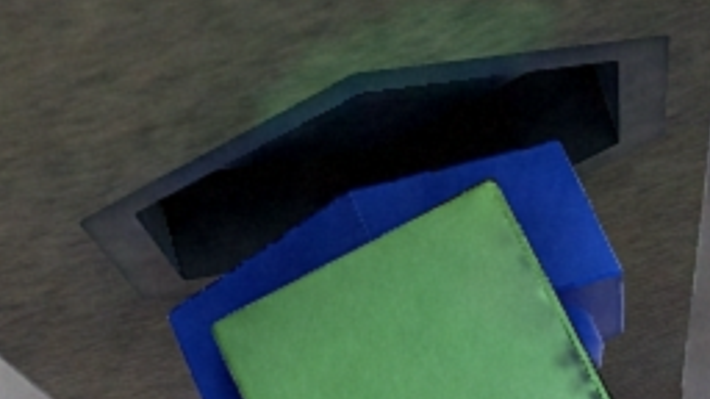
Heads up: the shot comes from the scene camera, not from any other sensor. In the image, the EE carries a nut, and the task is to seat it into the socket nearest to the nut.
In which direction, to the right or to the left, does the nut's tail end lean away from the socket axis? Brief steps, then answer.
Leading end at [375, 257]
10 mm back along its center line: [423, 365]
If it were straight, that would be at [410, 370]
The difference has a component of 14.4 px to the right
At about 12.26 px/mm, that's 14.4 / 12.26 = 1.2 mm
Its tail end leans asin(1.2 / 10) = 7° that way, so its leading end points to the left
Final answer: Right
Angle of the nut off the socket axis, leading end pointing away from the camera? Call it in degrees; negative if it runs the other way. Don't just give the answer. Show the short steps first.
If it were straight, the nut would be seen about 75° from end-on
It's seen about 74° from end-on
Its tail end leans 75 - 74 = 1° nearer to the camera, so its leading end points further from the camera
Final answer: 1
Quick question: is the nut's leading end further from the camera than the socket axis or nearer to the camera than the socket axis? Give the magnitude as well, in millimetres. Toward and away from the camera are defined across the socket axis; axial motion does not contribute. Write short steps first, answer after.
Leading end at [375, 257], socket at [388, 176]
Gap along the axis ≈ 4.8 mm
Pushed straight in, it lands at [358, 205]
Its miss has a component of 18.3 px further from the camera
Scale that way ≈ 3.46 px/mm
Offset = 18.3 / 3.46 = 5.3 mm
Final answer: 5.3 mm further
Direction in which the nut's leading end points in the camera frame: [-0.39, -0.87, 0.31]
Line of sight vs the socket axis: 73°
